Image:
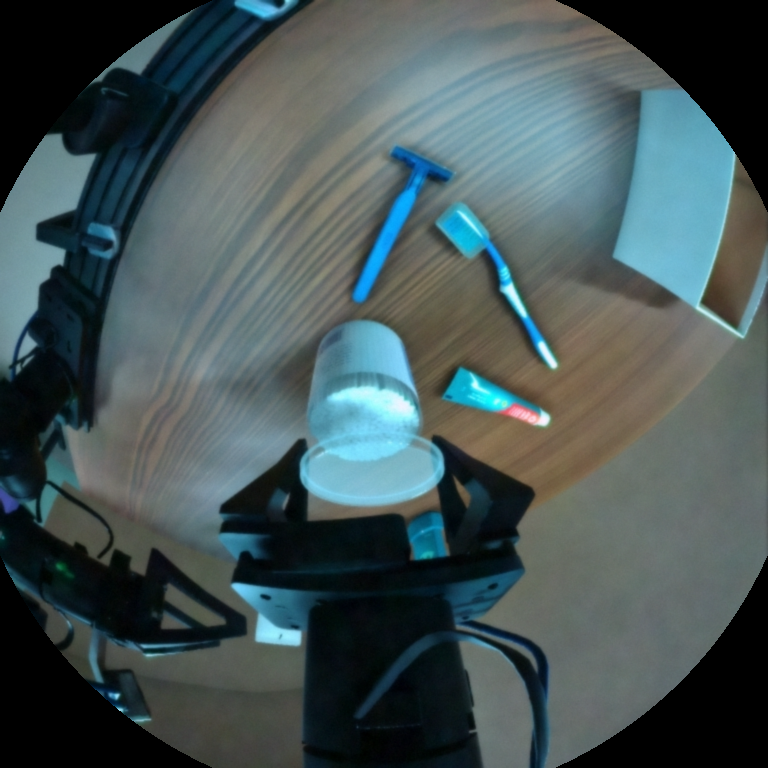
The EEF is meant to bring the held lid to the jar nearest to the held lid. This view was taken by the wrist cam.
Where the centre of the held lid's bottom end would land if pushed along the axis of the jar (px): (369, 429)
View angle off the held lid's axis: 62°
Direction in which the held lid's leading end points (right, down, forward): [-0.07, -0.71, 0.70]
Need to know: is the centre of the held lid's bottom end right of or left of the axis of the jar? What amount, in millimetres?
2.9 mm right
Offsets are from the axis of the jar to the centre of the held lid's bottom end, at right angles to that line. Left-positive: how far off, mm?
-2.9 mm
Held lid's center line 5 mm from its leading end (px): (372, 479)
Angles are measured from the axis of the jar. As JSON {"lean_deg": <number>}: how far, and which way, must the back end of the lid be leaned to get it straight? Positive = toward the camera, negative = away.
{"lean_deg": 6}
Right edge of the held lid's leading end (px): (442, 466)
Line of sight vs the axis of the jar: 48°
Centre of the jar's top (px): (364, 429)
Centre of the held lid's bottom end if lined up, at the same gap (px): (366, 471)
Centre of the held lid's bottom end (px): (372, 471)
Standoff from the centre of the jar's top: 32.1 mm
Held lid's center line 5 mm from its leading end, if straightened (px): (372, 478)
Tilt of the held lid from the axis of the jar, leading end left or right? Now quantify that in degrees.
1° right
